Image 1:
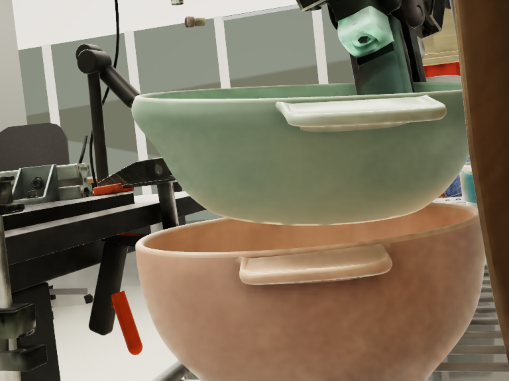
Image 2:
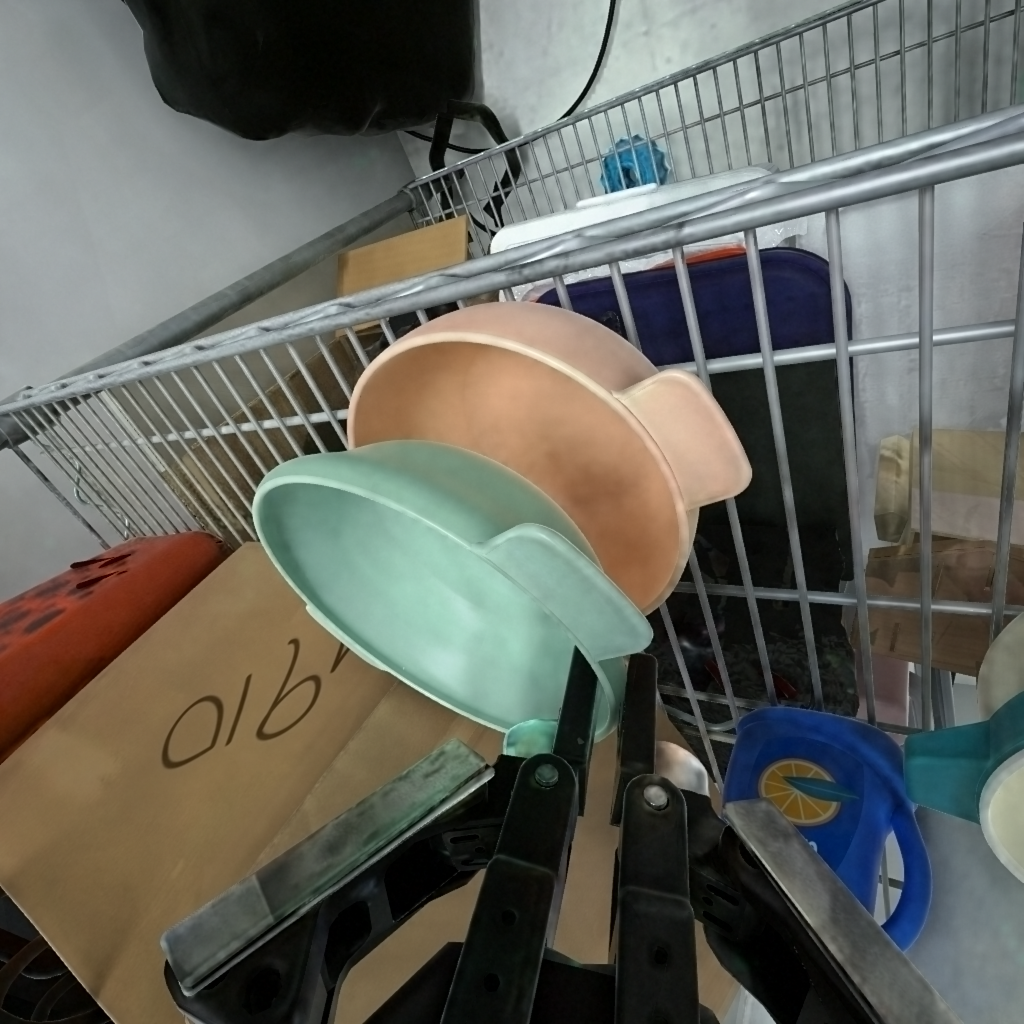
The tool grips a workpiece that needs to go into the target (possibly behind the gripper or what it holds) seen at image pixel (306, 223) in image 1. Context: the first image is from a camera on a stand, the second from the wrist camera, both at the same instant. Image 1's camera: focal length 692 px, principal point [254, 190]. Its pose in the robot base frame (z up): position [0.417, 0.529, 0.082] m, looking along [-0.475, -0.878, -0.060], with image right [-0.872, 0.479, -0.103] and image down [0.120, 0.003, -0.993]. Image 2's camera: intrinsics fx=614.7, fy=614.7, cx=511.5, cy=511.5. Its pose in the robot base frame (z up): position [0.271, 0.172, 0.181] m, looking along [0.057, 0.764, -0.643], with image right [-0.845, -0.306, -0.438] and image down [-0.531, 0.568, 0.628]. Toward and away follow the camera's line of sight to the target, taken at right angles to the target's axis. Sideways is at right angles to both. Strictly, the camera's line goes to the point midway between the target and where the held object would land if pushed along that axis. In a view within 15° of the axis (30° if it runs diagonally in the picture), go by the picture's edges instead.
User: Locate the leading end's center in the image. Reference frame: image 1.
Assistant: [314, 200]

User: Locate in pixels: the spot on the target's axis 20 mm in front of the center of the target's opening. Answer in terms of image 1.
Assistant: [300, 167]

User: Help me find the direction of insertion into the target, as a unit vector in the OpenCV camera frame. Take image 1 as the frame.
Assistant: [0.10, 0.99, 0.06]

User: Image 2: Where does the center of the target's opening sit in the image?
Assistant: [501, 507]

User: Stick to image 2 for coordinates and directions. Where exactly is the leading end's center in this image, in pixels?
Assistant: [487, 535]

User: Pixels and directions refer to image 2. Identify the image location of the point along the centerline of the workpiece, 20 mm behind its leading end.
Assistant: [454, 582]

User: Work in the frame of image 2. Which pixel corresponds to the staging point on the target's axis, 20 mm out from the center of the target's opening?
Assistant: [471, 549]

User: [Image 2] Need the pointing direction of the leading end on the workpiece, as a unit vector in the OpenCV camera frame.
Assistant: [0.47, -0.70, 0.53]

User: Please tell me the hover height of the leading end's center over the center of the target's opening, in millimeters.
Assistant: 8.2 mm

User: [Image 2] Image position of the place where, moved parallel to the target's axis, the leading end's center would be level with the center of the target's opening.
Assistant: [498, 518]

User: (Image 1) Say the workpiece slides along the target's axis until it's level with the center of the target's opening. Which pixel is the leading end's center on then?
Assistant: [317, 223]

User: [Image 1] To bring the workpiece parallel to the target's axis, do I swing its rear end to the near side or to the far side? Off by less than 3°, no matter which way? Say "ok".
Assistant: Far side

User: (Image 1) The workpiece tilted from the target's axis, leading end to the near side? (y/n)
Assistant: No

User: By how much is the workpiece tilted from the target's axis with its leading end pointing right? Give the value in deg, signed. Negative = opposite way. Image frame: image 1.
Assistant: -4

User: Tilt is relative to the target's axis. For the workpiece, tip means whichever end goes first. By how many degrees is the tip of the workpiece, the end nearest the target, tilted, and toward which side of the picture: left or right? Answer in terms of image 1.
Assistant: 4° to the left

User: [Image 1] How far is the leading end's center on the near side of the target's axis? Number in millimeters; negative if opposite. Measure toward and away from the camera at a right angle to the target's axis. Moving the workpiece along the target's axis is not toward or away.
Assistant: 4.3

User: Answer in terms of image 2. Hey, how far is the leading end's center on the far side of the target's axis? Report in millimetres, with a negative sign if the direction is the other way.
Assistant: 5.5

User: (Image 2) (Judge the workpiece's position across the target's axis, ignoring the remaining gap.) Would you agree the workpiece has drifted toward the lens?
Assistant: No
